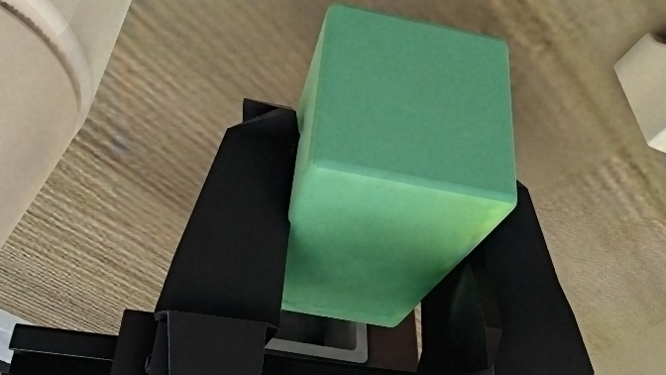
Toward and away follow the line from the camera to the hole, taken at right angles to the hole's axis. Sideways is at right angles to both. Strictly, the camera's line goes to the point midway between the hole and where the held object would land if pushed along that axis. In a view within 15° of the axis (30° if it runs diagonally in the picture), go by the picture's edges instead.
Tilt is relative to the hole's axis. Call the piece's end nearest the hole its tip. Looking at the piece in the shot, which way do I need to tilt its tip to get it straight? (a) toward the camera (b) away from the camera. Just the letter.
a

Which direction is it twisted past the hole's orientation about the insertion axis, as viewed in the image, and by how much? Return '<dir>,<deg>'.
clockwise,2

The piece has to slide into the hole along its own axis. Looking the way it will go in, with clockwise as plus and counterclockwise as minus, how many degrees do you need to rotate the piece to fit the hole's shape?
-2°

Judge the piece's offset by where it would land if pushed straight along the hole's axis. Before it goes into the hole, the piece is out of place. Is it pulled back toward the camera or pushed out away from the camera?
Pulled back
